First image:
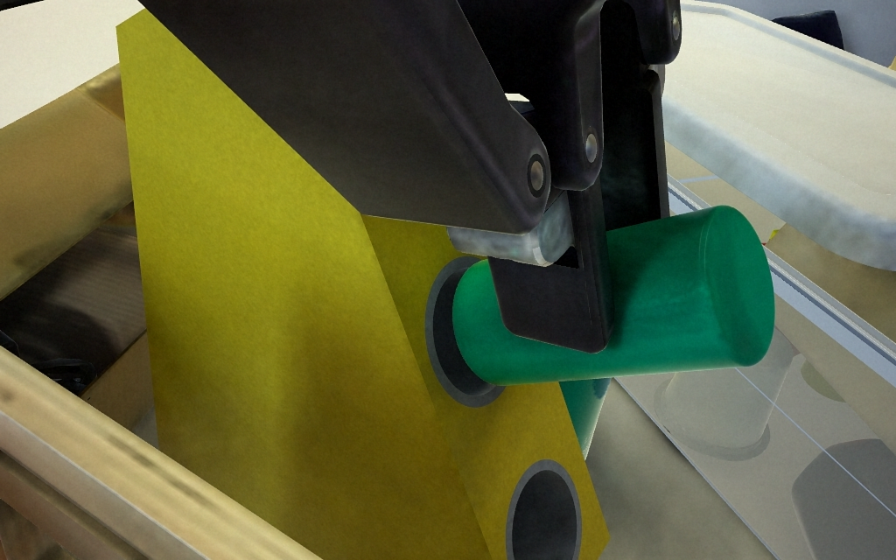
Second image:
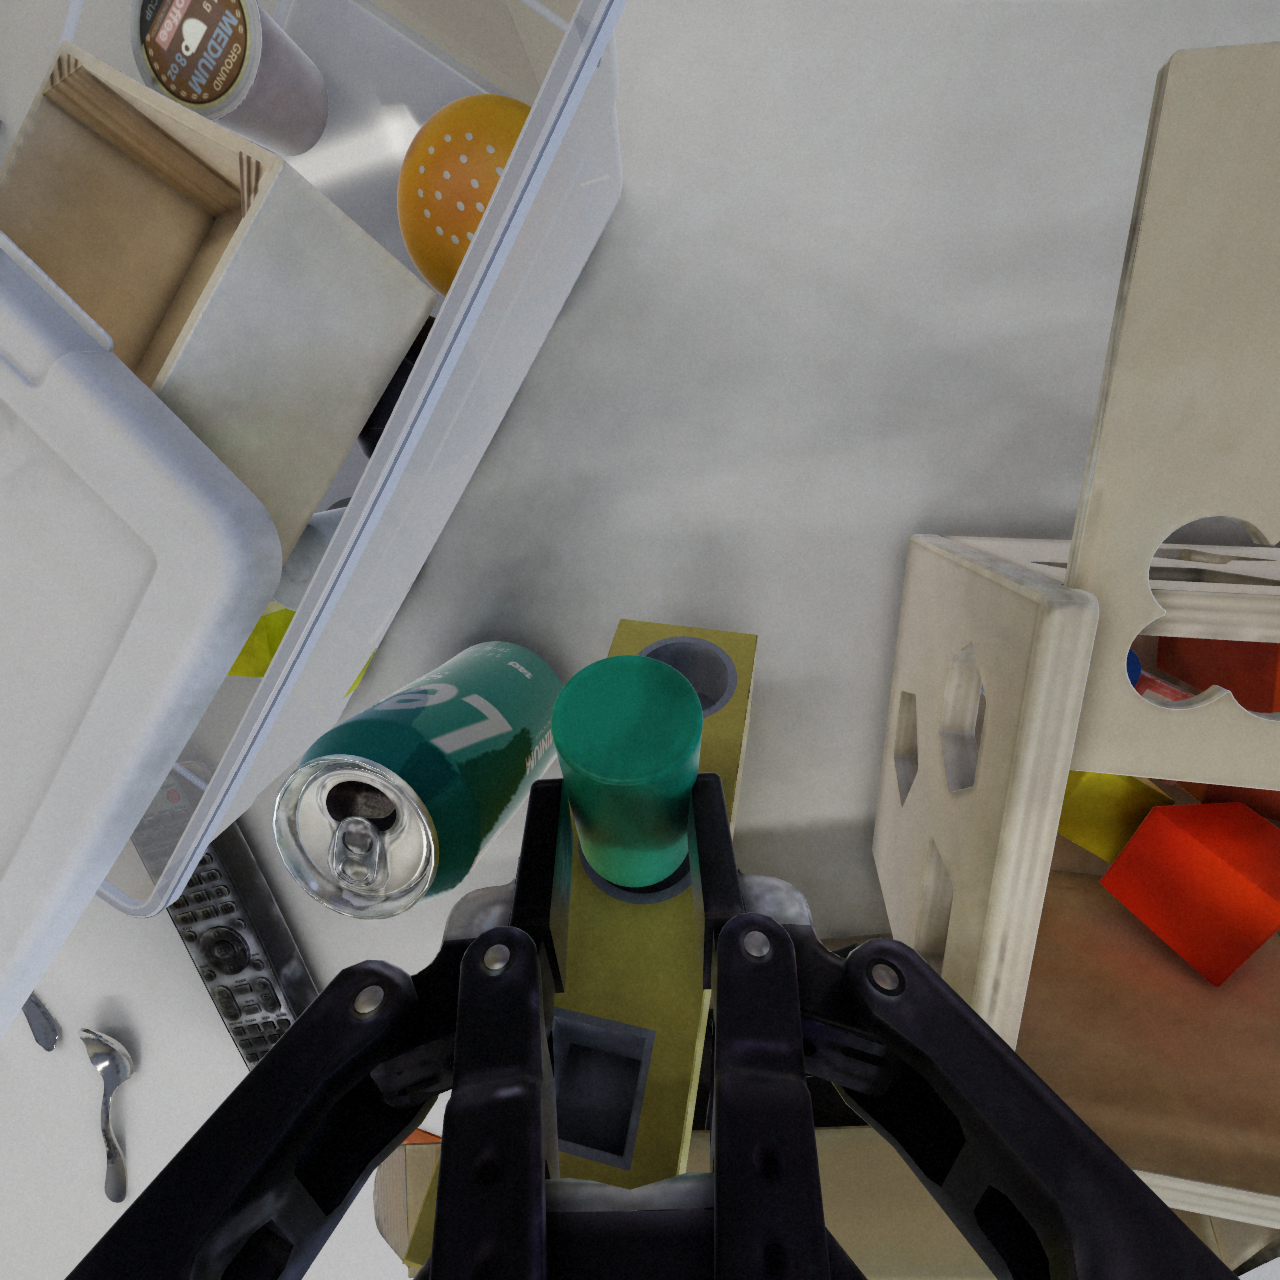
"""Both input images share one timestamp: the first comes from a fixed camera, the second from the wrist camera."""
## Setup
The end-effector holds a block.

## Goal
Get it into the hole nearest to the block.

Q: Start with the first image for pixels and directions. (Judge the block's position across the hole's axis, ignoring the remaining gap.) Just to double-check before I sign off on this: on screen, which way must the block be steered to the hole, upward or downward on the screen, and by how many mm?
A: Downward, 2 mm
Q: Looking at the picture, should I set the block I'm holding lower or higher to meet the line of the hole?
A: lower
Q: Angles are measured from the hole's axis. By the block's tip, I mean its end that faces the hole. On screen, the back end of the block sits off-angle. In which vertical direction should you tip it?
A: Down
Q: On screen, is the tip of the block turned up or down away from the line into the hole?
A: down
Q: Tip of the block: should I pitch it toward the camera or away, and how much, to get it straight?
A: Toward, 5°
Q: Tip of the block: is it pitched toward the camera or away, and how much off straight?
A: Away, 5°
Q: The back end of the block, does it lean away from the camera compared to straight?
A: No
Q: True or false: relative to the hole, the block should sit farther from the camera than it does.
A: False
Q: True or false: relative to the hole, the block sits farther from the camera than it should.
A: True
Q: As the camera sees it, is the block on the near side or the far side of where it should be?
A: the far side
